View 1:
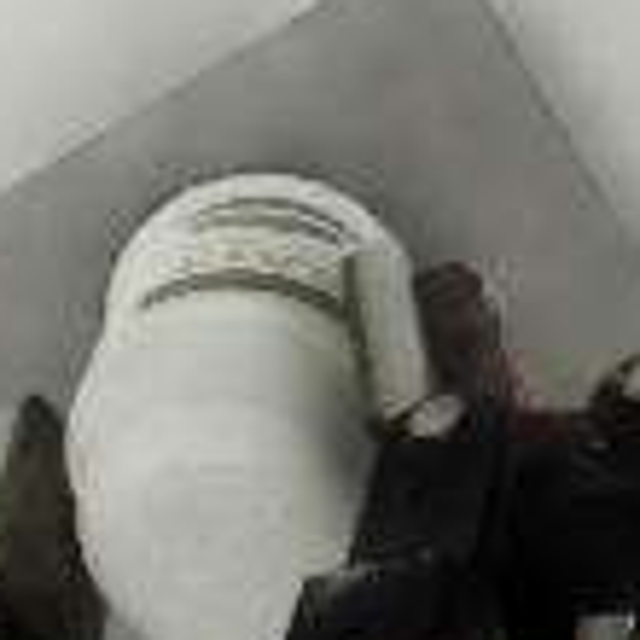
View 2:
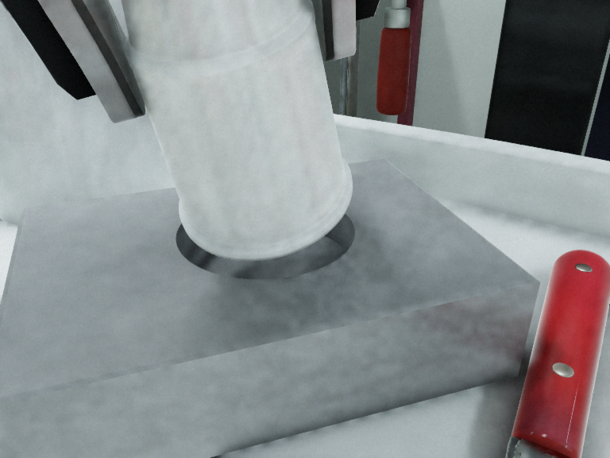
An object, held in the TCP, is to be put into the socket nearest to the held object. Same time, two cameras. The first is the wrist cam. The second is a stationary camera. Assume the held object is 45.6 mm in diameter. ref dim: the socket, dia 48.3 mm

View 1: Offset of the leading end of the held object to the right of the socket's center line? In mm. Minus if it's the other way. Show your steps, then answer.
Leading end at [264, 329], socket at [259, 325]
Gap along the axis ≈ 10.7 mm
Pushed straight in, it lands at [263, 329]
Its miss has a component of 4.0 px to the right
Scale that way ≈ 6.68 px/mm
Offset = 4.0 / 6.68 = 0.6 mm
=> 0.6
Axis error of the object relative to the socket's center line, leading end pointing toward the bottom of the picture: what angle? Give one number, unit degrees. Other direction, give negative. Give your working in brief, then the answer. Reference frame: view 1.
Leading end at [264, 329]
50 mm back along its center line: [232, 469]
If it were straight, that would be at [270, 326]
The difference has a component of 144.3 px toward the bottom of the picture
At about 8.94 px/mm, that's 144.3 / 8.94 = 16.1 mm
Its back end leans asin(16.1 / 50) = 19° that way, so its leading end points toward the top of the picture
=> -19
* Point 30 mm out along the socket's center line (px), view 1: [261, 323]
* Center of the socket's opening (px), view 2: [266, 229]
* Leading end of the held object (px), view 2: [266, 195]
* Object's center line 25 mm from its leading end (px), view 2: [244, 116]
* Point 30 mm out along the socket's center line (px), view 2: [261, 123]
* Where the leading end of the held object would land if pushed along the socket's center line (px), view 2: [267, 231]
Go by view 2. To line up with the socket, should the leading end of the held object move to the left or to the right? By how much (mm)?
0.4 mm left
